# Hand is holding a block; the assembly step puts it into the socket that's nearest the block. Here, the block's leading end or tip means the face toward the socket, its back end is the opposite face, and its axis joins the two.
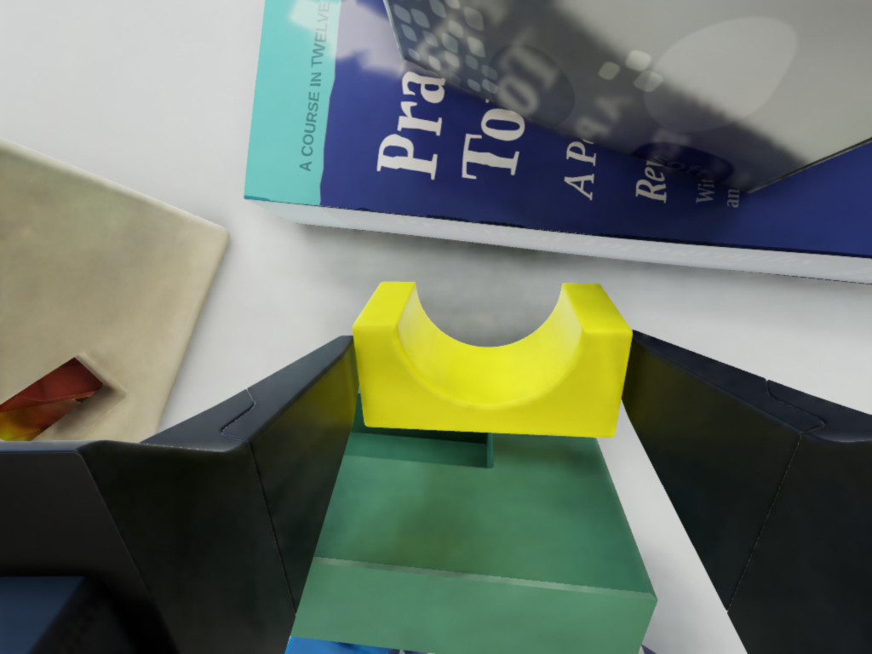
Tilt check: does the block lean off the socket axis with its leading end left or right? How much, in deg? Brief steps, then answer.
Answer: Leading end at [485, 399]
20 mm back along its center line: [486, 332]
If it were straight, that would be at [492, 332]
The difference has a component of 5.5 px left
At about 3.99 px/mm, that's 5.5 / 3.99 = 1.4 mm
Its back end leans asin(1.4 / 20) = 4° that way, so its leading end points right
Final answer: 4° right

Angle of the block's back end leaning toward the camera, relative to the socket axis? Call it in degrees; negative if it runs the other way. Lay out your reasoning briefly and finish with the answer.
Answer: Leading end at [485, 399]
20 mm back along its center line: [486, 332]
If it were straight, that would be at [492, 332]
The difference has a component of 0.5 px toward the camera
At about 1.72 px/mm, that's 0.5 / 1.72 = 0.3 mm
Its back end leans asin(0.3 / 20) = 1° that way, so its leading end points away from the camera
Final answer: 1

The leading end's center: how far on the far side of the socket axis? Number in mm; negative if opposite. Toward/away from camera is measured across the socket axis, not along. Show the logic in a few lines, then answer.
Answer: Leading end at [485, 399], socket at [394, 424]
Gap along the axis ≈ 19.6 mm
Pushed straight in, it lands at [480, 456]
Its miss has a component of 28.0 px toward the camera
Scale that way ≈ 2.14 px/mm
Offset = 28.0 / 2.14 = 13.1 mm
Final answer: -13.1

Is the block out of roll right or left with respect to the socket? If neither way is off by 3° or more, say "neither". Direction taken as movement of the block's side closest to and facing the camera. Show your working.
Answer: Across its leading end, its midline runs from [377, 395] to [600, 403]
Matched to the socket, that would run from [376, 396] to [600, 402]
So it's rolled about 1° left
Final answer: neither
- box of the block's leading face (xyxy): [363, 368, 615, 440]
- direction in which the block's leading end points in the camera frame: [0.03, 0.91, 0.42]
